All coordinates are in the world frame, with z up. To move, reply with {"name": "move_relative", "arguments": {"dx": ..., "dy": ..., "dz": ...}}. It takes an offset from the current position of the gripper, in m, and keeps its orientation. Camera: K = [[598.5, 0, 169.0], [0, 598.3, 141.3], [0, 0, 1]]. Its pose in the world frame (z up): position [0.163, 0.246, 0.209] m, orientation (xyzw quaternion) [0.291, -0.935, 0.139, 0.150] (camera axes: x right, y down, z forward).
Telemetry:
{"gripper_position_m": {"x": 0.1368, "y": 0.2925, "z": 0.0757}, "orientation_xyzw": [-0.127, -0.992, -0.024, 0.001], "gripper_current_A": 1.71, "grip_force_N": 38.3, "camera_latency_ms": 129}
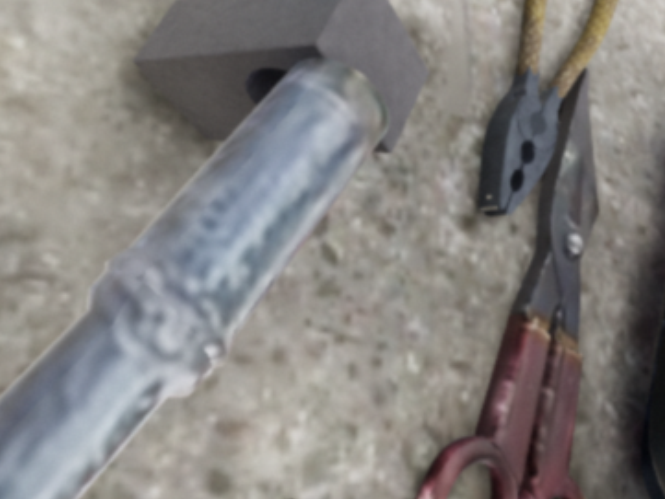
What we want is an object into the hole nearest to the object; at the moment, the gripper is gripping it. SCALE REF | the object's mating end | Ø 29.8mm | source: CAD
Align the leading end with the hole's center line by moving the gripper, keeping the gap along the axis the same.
{"name": "move_relative", "arguments": {"dx": 0.0032, "dy": 0.0000, "dz": -0.0197}}
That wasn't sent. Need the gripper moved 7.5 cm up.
{"name": "move_relative", "arguments": {"dx": 0.0000, "dy": 0.0000, "dz": 0.0750}}
